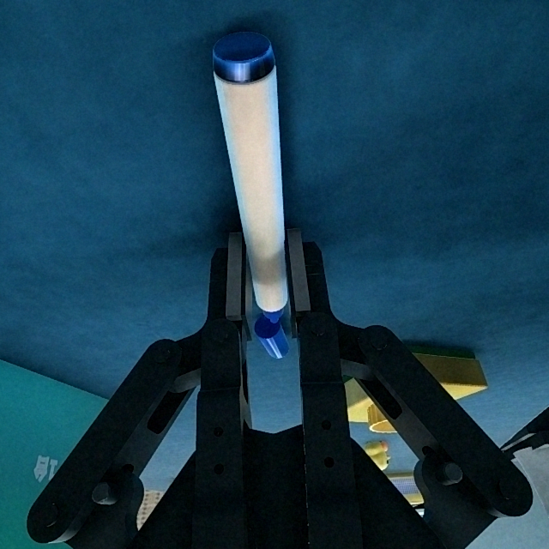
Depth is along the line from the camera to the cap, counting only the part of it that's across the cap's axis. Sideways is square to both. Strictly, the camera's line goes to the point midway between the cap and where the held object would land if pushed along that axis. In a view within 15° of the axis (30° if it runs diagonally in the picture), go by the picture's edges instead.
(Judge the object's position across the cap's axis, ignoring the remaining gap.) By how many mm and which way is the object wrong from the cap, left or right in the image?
5 mm right

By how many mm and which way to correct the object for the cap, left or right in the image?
5 mm left

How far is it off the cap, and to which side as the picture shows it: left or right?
5 mm to the right

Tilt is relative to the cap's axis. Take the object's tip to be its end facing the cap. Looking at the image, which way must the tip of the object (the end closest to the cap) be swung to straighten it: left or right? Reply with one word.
right
